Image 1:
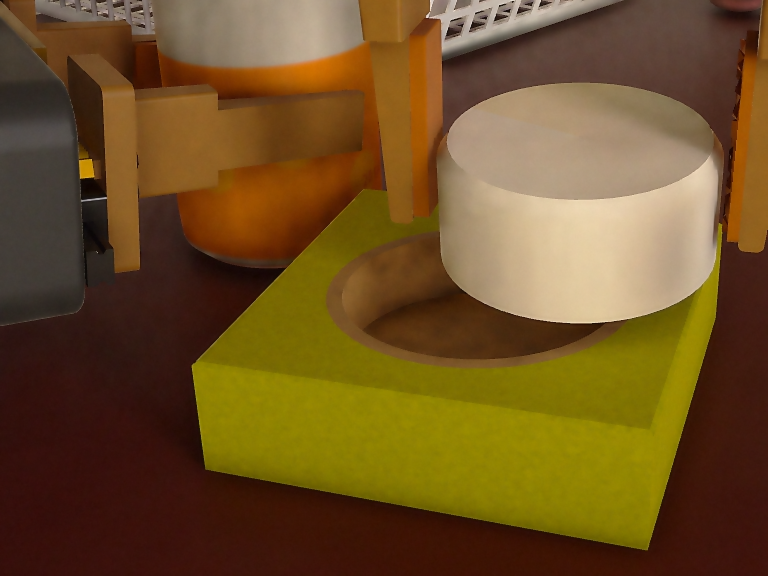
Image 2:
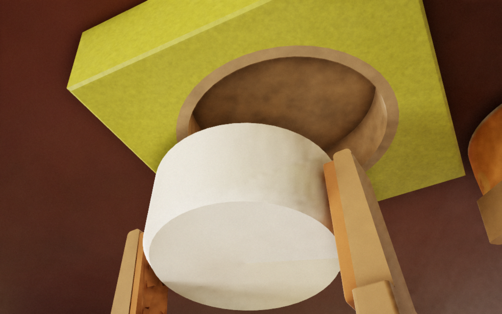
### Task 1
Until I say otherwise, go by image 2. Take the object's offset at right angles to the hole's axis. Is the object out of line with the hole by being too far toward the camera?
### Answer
No
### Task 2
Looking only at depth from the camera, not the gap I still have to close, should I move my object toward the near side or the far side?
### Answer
Toward the near side.
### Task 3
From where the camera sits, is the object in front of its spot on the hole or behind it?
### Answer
behind
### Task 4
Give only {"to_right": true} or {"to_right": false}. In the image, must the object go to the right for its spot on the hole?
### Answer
{"to_right": true}
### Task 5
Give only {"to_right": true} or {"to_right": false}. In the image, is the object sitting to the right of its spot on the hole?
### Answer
{"to_right": false}
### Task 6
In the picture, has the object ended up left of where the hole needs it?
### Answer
Yes
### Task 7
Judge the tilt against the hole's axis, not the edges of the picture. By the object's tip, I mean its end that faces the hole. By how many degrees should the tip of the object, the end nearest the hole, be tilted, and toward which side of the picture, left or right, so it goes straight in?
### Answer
3° to the left
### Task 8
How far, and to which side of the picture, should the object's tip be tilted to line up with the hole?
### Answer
3° to the left
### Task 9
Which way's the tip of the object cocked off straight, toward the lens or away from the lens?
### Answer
Away
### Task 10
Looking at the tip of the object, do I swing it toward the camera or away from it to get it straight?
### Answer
Toward
